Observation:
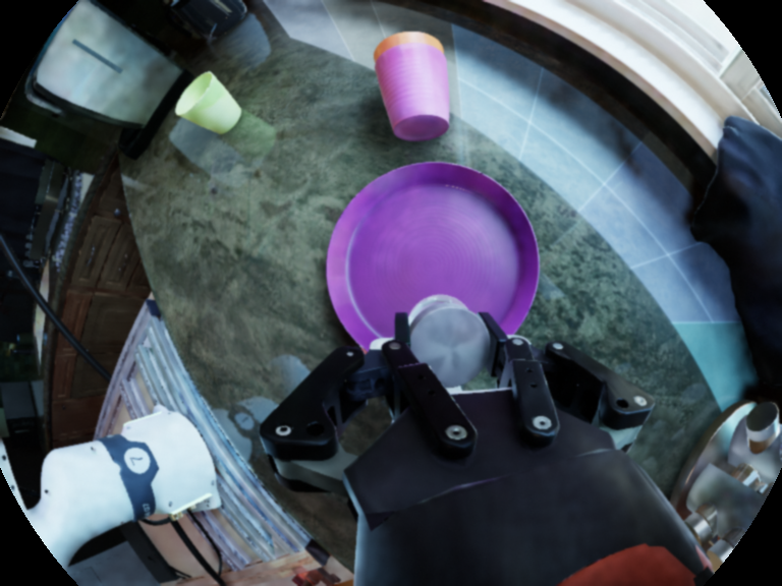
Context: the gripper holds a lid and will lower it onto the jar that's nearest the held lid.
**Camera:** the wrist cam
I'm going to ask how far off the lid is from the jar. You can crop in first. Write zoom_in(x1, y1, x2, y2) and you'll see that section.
zoom_in(380, 270, 520, 410)
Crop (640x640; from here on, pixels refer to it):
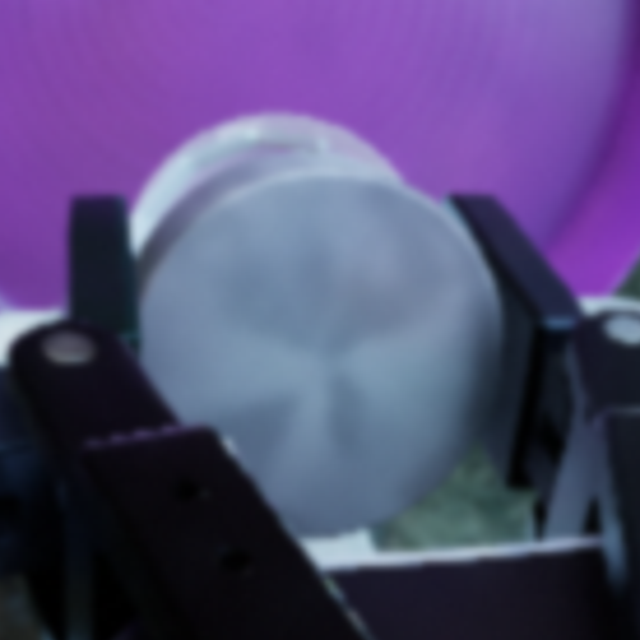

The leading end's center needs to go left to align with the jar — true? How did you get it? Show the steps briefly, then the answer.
Leading end at (296, 328), jar at (264, 274)
Gap along the axis ≈ 7.6 mm
Pushed straight on, it lands at (300, 324)
Its miss has a component of 36.1 px right
Scale that way ≈ 7.93 px/mm
Offset = 36.1 / 7.93 = 4.6 mm
Final answer: yes

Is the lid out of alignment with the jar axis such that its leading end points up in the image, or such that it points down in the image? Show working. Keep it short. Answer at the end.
Leading end at (296, 328)
10 mm back along its center line: (312, 350)
If it were straight, that would be at (290, 335)
The difference has a component of 15.5 px down in the image
At about 8.84 px/mm, that's 15.5 / 8.84 = 1.8 mm
Its back end leans asin(1.8 / 10) = 10° that way, so its leading end points up in the image
Final answer: up

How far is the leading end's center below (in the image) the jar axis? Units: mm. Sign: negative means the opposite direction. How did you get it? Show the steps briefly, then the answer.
Leading end at (296, 328), jar at (264, 274)
Gap along the axis ≈ 7.6 mm
Pushed straight on, it lands at (300, 324)
Its miss has a component of 49.2 px down in the image
Scale that way ≈ 7.95 px/mm
Offset = 49.2 / 7.95 = 6.2 mm
Final answer: +6.2

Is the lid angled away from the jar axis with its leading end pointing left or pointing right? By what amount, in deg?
left, 14 degrees
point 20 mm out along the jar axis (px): (248, 281)
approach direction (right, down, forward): [0.25, 0.09, 0.97]
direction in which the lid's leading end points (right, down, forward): [0.00, -0.09, 1.00]
